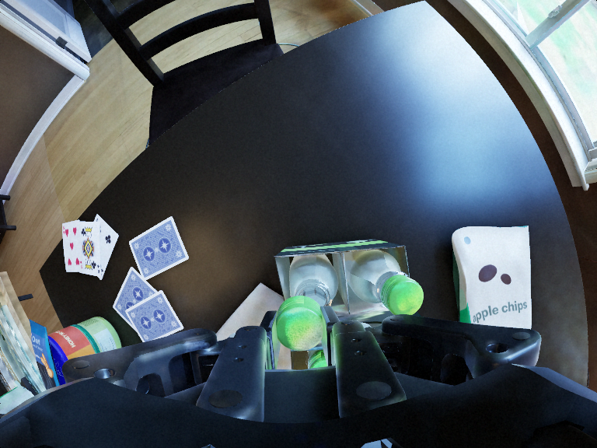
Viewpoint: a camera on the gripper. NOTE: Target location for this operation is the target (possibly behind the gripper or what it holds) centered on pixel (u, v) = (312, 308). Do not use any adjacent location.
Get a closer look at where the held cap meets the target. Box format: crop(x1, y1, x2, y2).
crop(250, 260, 360, 370)
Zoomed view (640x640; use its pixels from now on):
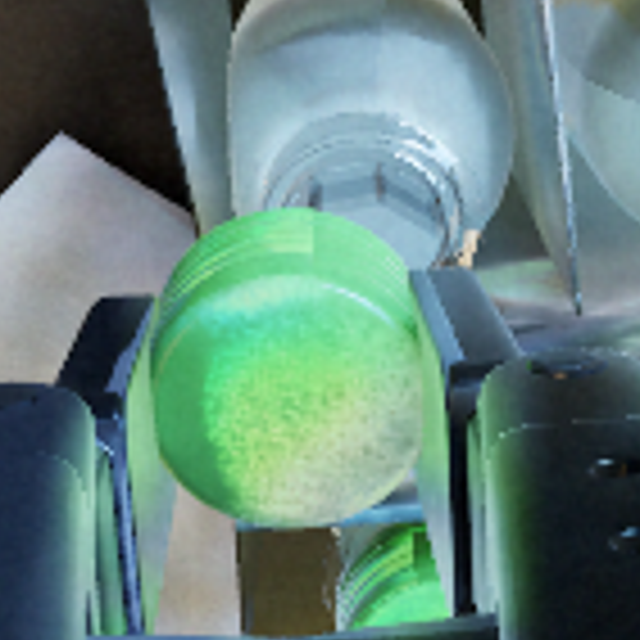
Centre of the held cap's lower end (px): (290, 331)
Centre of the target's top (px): (365, 282)
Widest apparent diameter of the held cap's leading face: 270 px
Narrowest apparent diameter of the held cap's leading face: 240 px
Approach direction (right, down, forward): [0.04, 0.01, 1.00]
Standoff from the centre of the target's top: 16 mm
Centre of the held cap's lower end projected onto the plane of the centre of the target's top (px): (295, 281)
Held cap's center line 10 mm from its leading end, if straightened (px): (287, 368)
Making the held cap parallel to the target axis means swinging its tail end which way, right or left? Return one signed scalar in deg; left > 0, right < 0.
1.0
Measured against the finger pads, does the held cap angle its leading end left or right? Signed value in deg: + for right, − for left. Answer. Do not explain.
1.9
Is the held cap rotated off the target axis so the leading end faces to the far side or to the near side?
Near side
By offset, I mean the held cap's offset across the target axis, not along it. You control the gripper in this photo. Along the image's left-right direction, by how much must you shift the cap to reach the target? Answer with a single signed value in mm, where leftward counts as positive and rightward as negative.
-7 mm
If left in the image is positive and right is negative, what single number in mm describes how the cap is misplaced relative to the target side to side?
+7 mm
